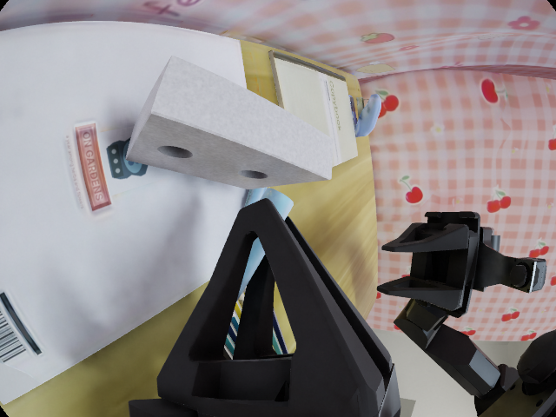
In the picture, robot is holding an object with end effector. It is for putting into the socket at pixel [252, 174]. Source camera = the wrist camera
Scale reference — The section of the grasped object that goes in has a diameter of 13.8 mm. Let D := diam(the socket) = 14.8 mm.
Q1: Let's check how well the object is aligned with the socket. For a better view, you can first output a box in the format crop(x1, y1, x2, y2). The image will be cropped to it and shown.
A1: crop(170, 80, 350, 260)
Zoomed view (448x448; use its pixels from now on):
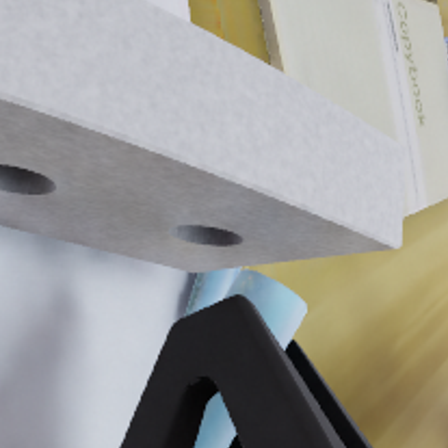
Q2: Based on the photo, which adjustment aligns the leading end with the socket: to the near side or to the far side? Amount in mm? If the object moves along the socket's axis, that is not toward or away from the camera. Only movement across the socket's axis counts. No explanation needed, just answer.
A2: 9.0 mm to the far side
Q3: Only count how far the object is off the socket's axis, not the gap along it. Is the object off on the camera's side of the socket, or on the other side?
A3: the camera's side
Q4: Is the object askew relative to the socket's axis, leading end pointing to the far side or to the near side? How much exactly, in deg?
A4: 2.0° to the far side
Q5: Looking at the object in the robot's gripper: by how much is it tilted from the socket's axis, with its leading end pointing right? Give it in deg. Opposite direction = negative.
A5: 24.1
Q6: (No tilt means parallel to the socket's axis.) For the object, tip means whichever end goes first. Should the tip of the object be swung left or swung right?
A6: It should be swung left.
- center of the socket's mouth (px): x=205, y=236
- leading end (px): x=274, y=289
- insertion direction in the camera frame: [0.11, -0.99, 0.11]
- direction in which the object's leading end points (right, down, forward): [0.50, -0.85, 0.16]
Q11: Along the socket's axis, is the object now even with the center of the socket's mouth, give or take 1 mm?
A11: no
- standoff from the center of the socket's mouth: 10.3 mm
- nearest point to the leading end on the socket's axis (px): x=198, y=288
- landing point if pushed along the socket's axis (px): x=280, y=232
